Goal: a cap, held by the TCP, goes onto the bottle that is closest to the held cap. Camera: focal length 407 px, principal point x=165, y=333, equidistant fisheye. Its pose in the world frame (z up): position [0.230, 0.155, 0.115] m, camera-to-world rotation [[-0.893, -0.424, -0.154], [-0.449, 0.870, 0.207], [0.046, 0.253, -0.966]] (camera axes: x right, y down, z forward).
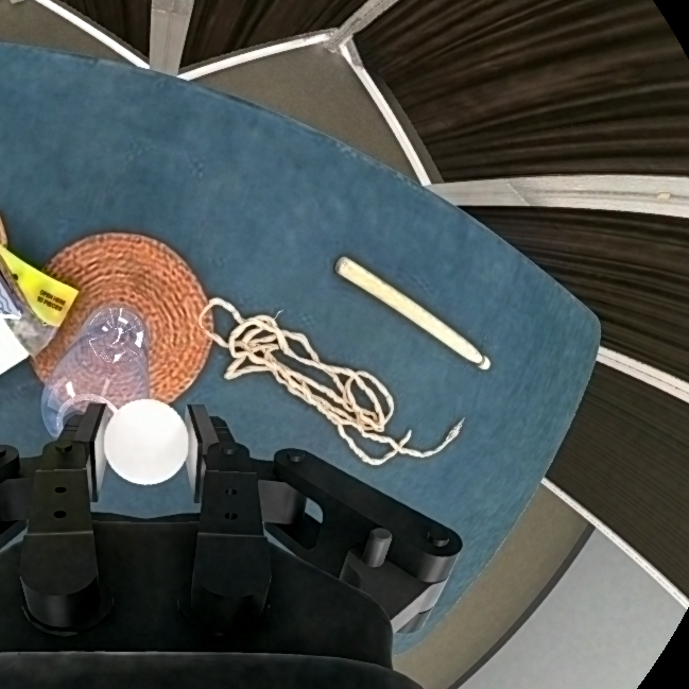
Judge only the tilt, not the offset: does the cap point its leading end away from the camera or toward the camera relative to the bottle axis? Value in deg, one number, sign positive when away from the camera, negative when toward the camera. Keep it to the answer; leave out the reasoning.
+20.4

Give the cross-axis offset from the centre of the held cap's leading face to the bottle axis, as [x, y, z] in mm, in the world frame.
[19.9, 17.4, 0.0]

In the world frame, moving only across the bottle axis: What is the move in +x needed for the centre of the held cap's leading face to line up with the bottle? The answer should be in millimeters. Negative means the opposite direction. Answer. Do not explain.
+19.9

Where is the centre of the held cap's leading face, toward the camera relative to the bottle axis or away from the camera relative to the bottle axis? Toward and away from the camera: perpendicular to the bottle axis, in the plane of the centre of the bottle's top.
toward

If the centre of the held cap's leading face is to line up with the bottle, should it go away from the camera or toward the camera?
away

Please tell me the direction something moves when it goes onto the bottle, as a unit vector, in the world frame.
[0.00, 0.00, -1.00]

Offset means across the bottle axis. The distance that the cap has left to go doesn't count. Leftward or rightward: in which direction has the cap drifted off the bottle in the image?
Rightward

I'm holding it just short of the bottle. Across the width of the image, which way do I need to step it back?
To the left.

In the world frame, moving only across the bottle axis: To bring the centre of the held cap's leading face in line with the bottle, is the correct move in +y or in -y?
+y

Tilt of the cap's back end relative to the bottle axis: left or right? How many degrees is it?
3.3° left

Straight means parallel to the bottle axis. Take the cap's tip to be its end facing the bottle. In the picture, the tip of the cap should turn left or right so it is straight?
left
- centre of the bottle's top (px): x=89, y=425
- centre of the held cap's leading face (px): x=146, y=439
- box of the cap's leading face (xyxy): [105, 399, 187, 478]
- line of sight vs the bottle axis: 28.8°
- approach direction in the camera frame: [-0.05, -0.25, 0.97]
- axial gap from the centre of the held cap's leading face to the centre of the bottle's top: 24.4 mm
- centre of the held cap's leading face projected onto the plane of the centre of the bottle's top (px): x=146, y=412
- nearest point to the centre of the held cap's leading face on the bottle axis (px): x=81, y=454
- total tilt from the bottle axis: 20.7°
